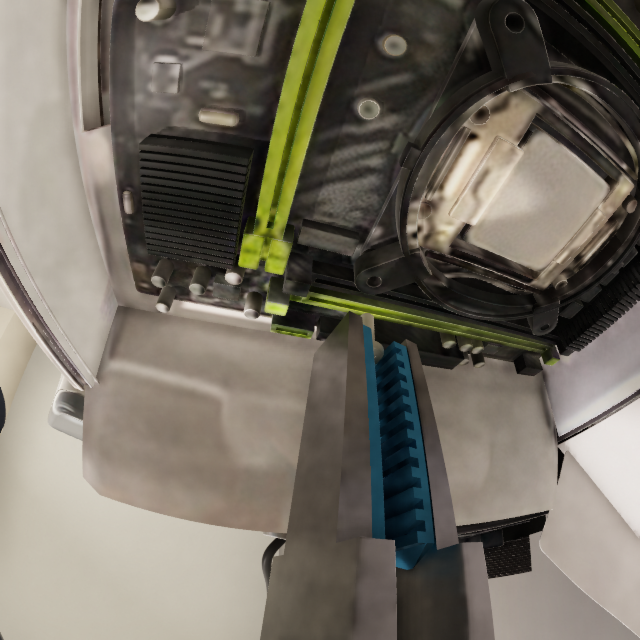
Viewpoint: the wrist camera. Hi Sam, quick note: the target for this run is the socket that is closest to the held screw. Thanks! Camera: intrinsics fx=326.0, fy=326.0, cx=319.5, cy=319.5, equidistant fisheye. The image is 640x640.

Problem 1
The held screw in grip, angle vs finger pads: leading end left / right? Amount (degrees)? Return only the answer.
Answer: 0 deg
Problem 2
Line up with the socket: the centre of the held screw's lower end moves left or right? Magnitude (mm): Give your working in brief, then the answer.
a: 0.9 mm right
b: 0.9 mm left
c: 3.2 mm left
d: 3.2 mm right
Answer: Leading end at (366, 317), socket at (374, 282)
Gap along the axis ≈ 12.7 mm
Pushed straight in, it lands at (364, 283)
Its miss has a component of 10.5 px left
Scale that way ≈ 3.32 px/mm
Offset = 10.5 / 3.32 = 3.2 mm
Answer: d
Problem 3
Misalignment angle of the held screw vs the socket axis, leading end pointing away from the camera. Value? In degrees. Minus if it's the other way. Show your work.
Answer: Leading end at (366, 317)
10 mm back along its center line: (367, 344)
If it were straight, that would be at (368, 347)
The difference has a component of 3.3 px closer to the camera
At about 2.11 px/mm, that's 3.3 / 2.11 = 1.6 mm
Its tail end leans asin(1.6 / 10) = 9° that way, so its leading end points farther from the camera
Answer: 9
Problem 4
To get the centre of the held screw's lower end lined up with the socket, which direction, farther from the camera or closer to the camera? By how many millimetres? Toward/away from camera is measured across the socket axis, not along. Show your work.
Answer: Leading end at (366, 317), socket at (374, 282)
Gap along the axis ≈ 12.7 mm
Pushed straight in, it lands at (364, 283)
Its miss has a component of 0.9 px farther from the camera
Scale that way ≈ 2.3 px/mm
Offset = 0.9 / 2.3 = 0.4 mm
Answer: 0.4 mm closer
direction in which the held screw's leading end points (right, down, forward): [0.09, -0.69, 0.72]
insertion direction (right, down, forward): [0.03, -0.79, 0.61]
